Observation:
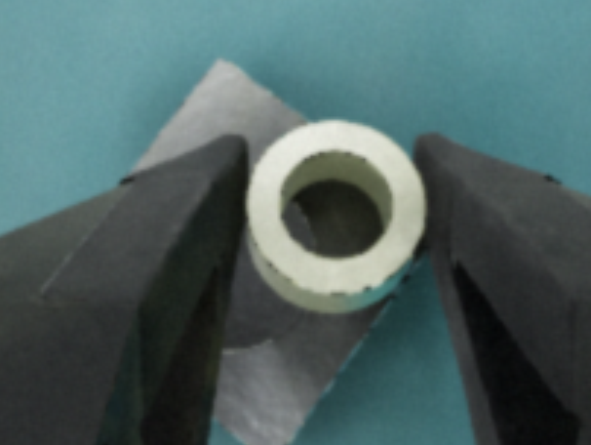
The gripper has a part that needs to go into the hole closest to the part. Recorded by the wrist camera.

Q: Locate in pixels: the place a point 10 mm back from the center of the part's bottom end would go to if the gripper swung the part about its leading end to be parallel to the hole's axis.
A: (332, 225)
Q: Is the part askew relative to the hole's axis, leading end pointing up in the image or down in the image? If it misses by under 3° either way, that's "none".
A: down
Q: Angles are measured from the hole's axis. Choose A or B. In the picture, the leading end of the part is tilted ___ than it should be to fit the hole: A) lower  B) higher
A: A
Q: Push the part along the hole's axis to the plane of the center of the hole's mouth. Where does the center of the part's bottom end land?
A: (331, 230)
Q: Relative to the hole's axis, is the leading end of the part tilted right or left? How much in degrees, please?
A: left, 2°
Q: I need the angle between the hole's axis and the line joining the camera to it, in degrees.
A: 5°
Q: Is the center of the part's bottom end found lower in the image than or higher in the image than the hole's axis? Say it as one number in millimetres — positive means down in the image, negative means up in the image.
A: -4.5
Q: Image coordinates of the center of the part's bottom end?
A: (331, 228)
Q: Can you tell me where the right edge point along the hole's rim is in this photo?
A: (316, 260)
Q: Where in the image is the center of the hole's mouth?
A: (227, 260)
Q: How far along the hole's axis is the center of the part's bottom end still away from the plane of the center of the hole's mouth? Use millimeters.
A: Hard to tell when looking along the axis: roughly 0 to 14 mm. A look from the side would help.
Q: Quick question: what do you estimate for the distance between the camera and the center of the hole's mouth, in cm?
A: 17.2 cm
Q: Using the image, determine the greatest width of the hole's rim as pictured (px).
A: 182 px
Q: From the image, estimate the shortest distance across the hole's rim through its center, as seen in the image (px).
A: 178 px
